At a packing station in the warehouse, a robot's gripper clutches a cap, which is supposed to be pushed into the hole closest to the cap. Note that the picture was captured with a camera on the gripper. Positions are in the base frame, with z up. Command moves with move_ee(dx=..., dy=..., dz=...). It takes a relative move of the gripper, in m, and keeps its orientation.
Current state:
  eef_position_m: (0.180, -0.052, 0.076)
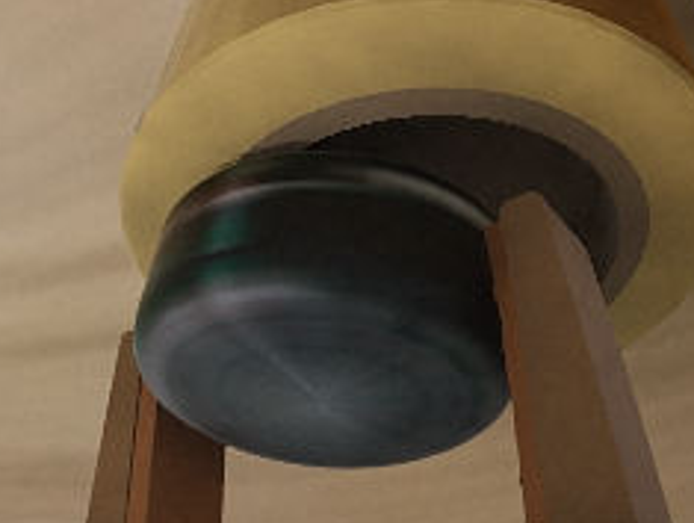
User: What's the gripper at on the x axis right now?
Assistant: 0.180 m
